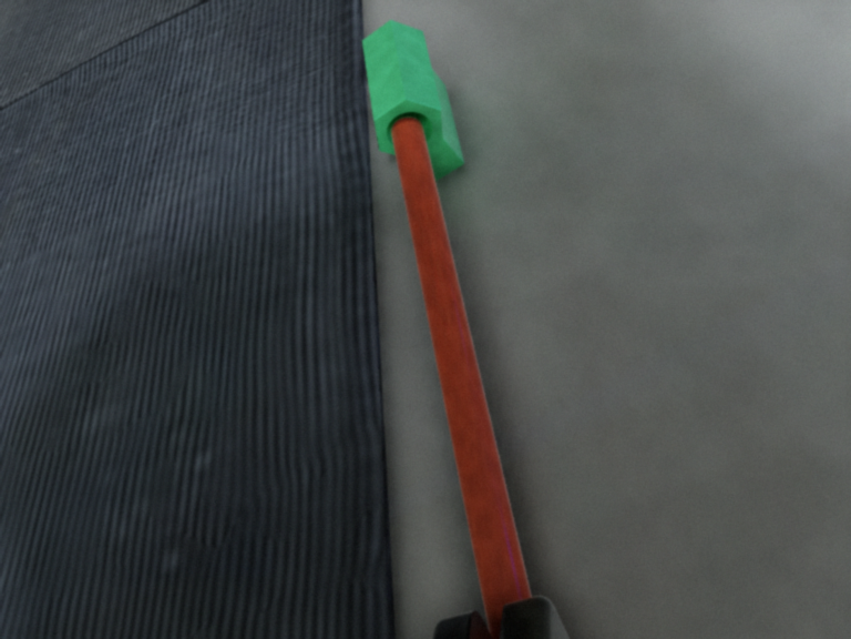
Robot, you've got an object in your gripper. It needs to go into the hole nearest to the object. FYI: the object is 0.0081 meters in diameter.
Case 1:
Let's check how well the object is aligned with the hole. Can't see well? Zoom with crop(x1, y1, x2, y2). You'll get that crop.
crop(340, 60, 480, 200)
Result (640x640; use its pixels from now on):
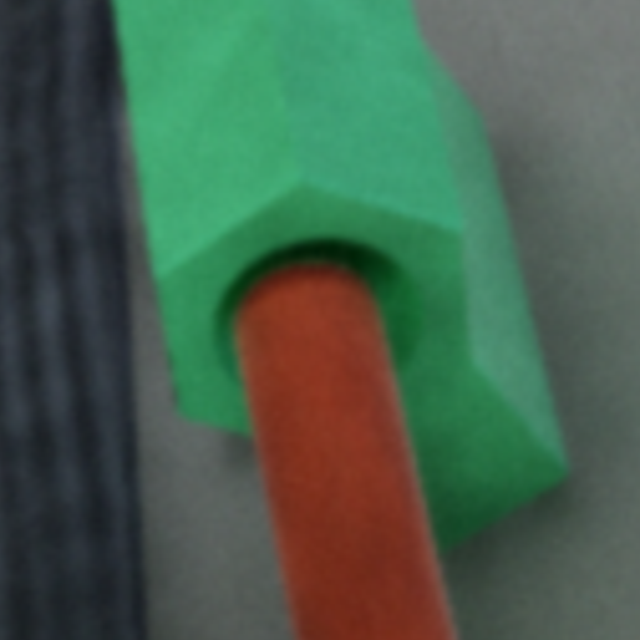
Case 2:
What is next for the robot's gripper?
Swing the object's rear end 4 degrees closer to the camera, pivoting on its leading end. Shift the object 1.9 mm farther from the camera. Then slide it straight in.
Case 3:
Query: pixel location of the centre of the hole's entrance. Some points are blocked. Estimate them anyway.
[318, 326]
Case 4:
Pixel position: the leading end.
[304, 314]
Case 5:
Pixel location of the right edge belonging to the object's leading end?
[377, 299]
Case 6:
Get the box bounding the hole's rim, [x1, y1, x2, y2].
[213, 239, 423, 409]
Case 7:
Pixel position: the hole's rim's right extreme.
[422, 306]
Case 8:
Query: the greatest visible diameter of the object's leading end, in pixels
148 px
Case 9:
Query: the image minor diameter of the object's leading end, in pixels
111 px
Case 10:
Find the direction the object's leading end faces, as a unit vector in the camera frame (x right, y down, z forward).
[-0.16, -0.83, 0.53]
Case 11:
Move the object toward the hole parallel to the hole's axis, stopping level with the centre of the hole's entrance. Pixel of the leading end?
[302, 301]
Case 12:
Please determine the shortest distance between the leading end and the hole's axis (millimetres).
2.0 mm
